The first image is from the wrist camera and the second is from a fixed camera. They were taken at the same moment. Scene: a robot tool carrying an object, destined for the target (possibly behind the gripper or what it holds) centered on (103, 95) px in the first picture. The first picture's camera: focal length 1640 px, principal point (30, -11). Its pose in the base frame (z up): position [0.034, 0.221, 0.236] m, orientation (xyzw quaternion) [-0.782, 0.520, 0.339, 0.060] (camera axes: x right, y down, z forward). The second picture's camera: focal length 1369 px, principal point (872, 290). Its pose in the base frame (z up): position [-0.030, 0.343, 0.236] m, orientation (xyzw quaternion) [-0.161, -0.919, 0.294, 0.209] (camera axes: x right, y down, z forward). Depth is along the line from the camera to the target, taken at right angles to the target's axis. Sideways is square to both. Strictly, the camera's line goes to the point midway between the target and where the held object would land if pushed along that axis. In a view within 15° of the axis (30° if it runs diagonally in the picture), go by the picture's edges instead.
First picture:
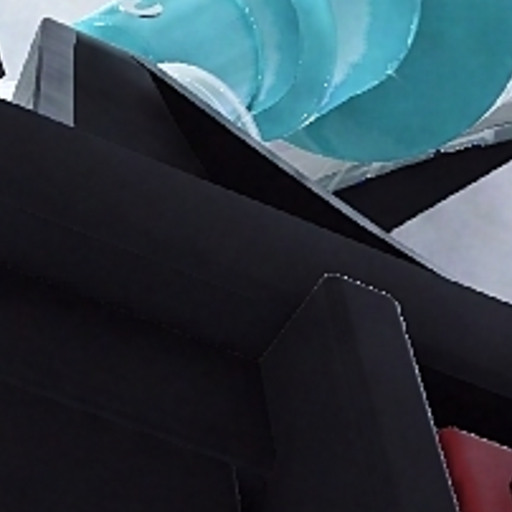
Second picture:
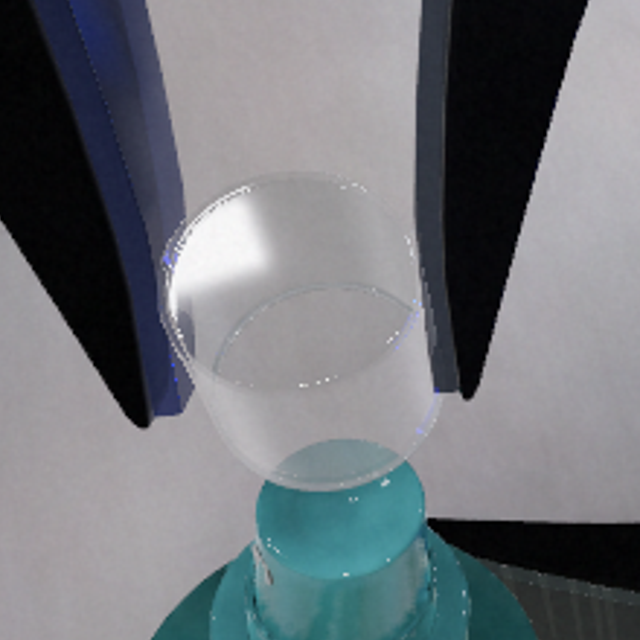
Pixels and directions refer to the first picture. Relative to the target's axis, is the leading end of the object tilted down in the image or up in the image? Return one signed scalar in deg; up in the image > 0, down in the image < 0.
-15.4

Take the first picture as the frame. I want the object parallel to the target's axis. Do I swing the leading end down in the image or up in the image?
up

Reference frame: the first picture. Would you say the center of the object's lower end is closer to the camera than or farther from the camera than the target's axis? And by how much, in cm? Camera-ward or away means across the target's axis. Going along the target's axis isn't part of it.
0.49 cm closer

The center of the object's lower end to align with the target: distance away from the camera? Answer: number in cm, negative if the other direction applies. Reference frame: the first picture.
+0.49
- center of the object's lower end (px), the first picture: (176, 177)
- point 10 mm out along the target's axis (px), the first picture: (40, 129)
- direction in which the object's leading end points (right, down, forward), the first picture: [0.70, -0.02, 0.71]
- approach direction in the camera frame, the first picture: [0.59, -0.26, 0.76]
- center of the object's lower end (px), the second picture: (330, 384)
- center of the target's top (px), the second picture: (342, 503)
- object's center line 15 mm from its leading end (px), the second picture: (309, 324)
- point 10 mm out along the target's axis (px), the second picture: (342, 446)
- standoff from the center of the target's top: 0.31 cm
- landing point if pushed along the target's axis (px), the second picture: (330, 402)
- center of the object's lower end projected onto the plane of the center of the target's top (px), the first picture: (194, 165)
